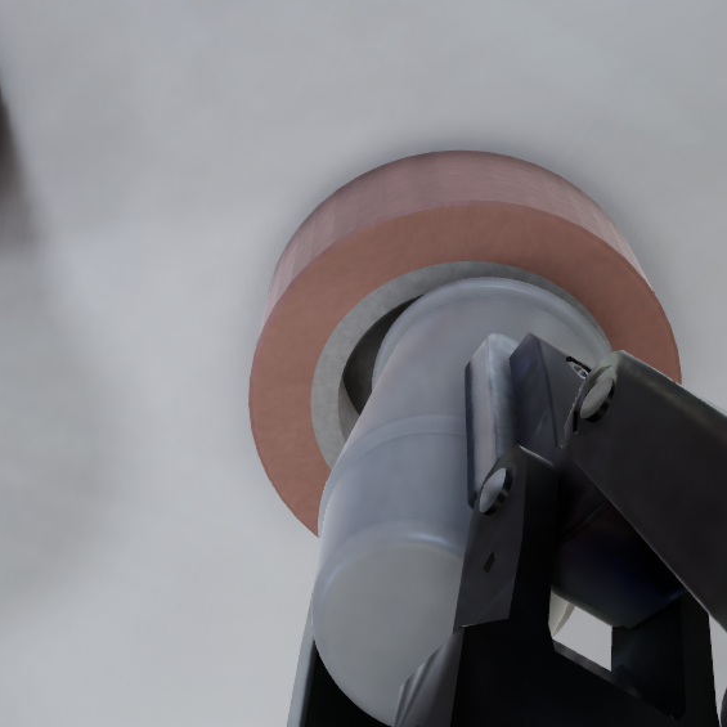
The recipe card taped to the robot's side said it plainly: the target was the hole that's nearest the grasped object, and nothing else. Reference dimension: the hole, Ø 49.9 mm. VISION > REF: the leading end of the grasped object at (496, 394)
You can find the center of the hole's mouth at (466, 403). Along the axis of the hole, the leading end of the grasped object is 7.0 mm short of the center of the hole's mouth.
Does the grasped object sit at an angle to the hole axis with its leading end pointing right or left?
Right
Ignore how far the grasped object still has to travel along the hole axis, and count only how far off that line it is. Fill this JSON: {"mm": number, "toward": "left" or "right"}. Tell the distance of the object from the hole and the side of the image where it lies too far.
{"mm": 6.0, "toward": "right"}
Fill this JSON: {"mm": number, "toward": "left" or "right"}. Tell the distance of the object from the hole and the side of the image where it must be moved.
{"mm": 6.0, "toward": "left"}
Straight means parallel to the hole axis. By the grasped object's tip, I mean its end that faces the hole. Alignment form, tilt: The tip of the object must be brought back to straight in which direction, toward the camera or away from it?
The tip must be brought back 10° toward the camera.
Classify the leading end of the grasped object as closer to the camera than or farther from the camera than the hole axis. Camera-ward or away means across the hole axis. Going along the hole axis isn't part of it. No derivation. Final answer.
Closer
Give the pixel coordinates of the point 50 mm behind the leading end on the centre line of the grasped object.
(448, 543)
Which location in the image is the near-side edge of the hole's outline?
(446, 288)
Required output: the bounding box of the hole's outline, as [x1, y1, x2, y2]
[338, 287, 594, 513]
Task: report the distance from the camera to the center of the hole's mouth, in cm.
22.0 cm
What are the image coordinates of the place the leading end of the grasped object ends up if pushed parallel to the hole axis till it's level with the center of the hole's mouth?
(492, 374)
